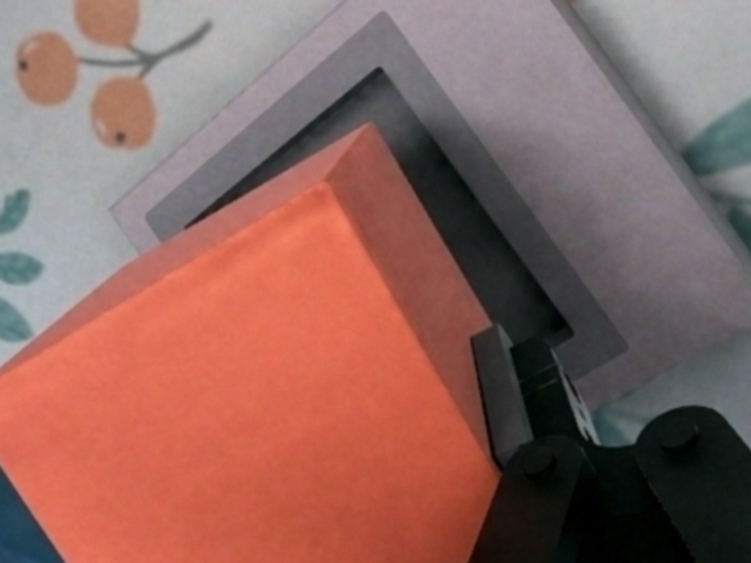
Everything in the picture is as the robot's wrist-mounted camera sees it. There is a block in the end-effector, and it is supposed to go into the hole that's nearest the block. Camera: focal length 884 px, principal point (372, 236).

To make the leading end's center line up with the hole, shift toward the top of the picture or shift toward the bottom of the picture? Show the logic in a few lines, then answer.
Leading end at (324, 338), hole at (362, 281)
Gap along the axis ≈ 21.7 mm
Pushed straight in, it lands at (358, 306)
Its miss has a component of 25.4 px toward the bottom of the picture
Scale that way ≈ 3.92 px/mm
Offset = 25.4 / 3.92 = 6.5 mm
=> Up

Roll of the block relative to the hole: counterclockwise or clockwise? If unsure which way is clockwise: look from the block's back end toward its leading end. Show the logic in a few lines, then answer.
Across its leading end, its midline runs from (236, 199) to (406, 469)
Matched to the hole, that would run from (218, 211) to (424, 459)
So it's rolled about 8° clockwise
=> Clockwise

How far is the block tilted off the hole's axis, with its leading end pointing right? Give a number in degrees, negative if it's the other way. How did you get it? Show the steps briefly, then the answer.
Leading end at (324, 338)
50 mm back along its center line: (281, 449)
If it were straight, that would be at (211, 445)
The difference has a component of 67.4 px right
At about 5.47 px/mm, that's 67.4 / 5.47 = 12.3 mm
Its back end leans asin(12.3 / 50) = 14° that way, so its leading end points left
=> -14

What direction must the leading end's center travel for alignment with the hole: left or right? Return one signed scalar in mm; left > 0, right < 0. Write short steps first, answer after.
Leading end at (324, 338), hole at (362, 281)
Gap along the axis ≈ 21.7 mm
Pushed straight in, it lands at (358, 306)
Its miss has a component of 4.7 px left
Scale that way ≈ 3.93 px/mm
Offset = 4.7 / 3.93 = 1.2 mm
=> -1.2
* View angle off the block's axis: 23°
